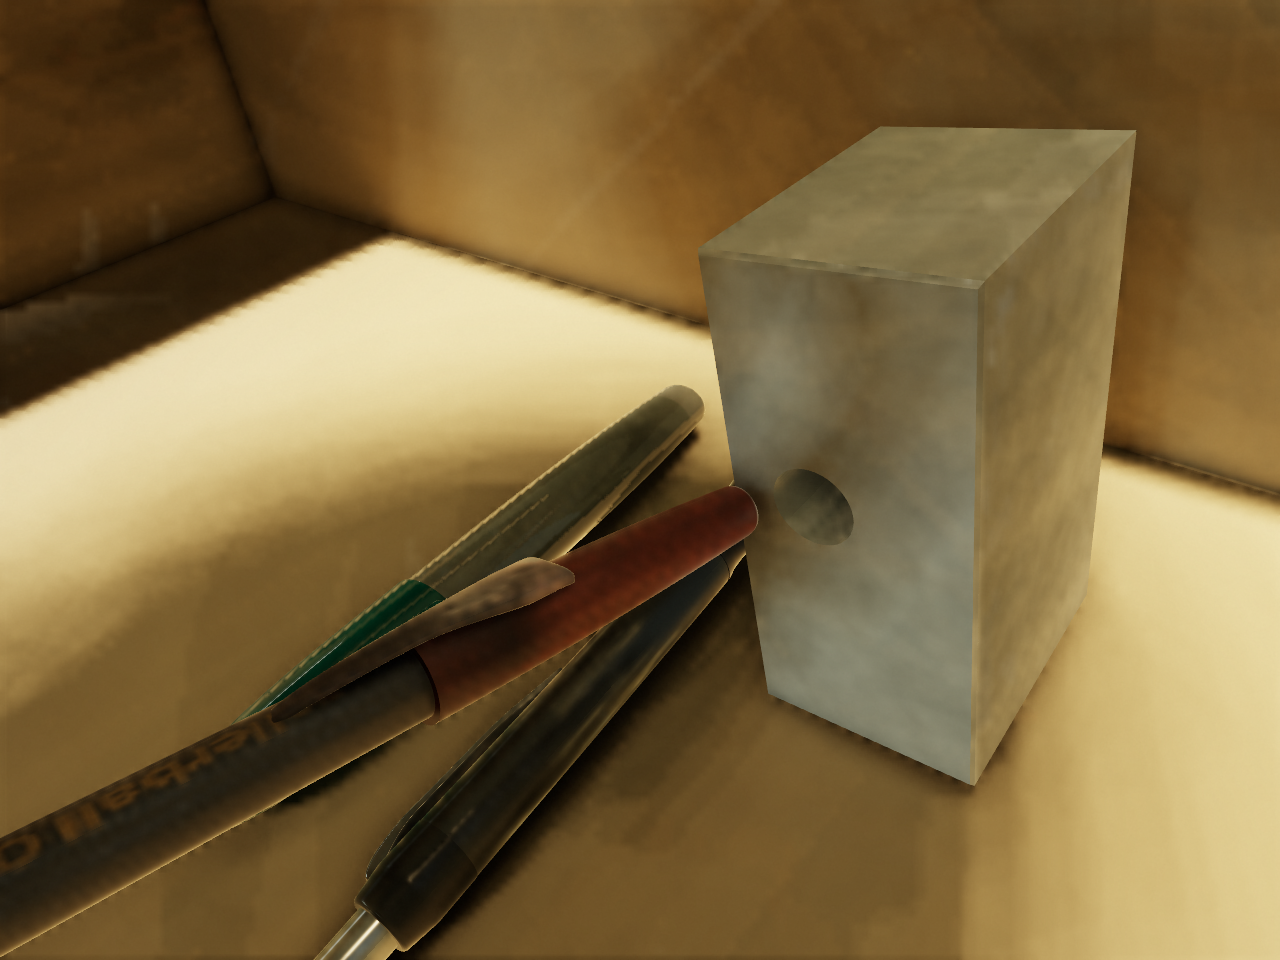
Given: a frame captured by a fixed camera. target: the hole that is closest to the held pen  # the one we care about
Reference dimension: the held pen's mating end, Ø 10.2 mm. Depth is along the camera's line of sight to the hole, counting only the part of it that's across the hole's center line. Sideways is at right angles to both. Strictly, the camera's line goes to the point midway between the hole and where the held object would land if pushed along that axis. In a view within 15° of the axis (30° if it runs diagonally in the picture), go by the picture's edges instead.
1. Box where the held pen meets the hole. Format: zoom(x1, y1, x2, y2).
zoom(540, 350, 970, 780)
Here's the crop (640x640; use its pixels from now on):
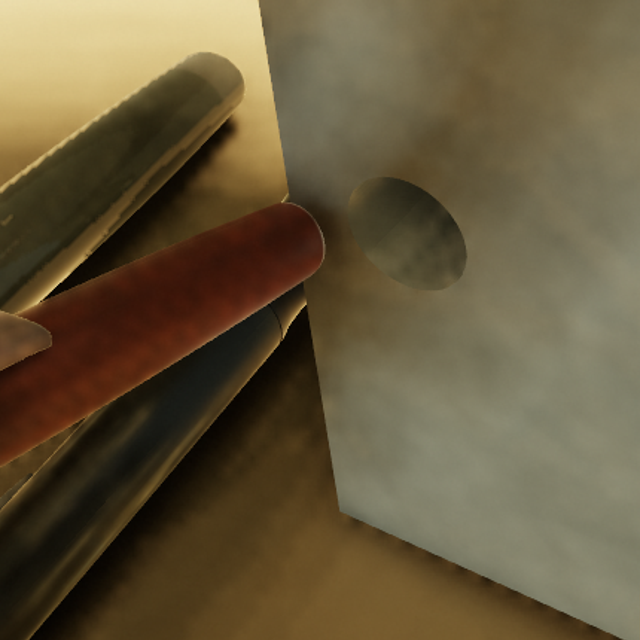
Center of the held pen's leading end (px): [297, 237]
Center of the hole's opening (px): [405, 234]
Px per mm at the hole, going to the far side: 7.0
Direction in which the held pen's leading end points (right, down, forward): [0.71, -0.32, 0.63]
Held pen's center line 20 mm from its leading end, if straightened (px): [171, 359]
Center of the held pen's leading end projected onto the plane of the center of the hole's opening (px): [319, 215]

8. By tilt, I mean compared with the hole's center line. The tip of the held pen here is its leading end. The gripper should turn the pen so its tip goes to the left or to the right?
So the tip goes to the left.

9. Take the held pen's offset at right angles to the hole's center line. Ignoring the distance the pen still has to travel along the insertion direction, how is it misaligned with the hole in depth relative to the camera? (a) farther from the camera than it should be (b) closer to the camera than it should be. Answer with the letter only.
a

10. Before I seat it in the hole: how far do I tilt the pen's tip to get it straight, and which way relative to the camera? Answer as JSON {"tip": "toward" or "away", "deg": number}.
{"tip": "toward", "deg": 7.0}

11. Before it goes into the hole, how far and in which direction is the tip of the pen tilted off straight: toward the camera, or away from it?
7.0° away from the camera

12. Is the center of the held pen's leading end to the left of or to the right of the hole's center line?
Left

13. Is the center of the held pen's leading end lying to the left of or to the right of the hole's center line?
Left
